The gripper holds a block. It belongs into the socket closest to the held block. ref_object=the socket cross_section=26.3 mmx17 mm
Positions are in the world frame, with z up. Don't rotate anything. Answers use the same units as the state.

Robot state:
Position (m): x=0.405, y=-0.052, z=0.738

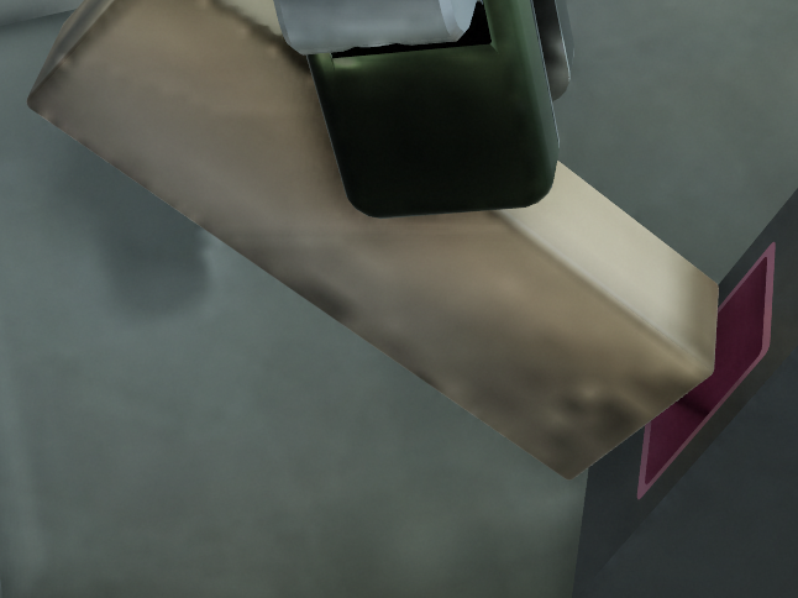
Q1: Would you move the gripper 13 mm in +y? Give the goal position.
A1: x=0.405, y=-0.039, z=0.738
